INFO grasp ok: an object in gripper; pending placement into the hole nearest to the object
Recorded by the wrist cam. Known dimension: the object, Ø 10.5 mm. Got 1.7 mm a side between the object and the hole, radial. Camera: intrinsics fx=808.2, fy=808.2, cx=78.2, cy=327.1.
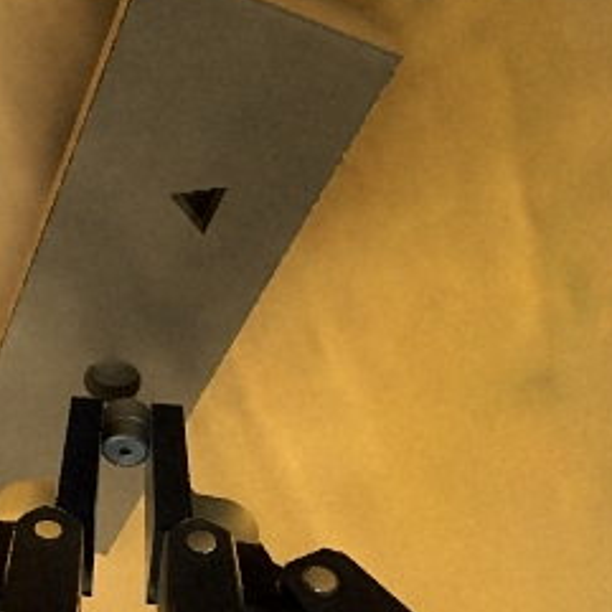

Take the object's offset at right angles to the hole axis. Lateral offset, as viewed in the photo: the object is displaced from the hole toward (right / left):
Right
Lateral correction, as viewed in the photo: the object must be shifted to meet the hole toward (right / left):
Left
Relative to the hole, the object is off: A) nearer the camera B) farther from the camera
A
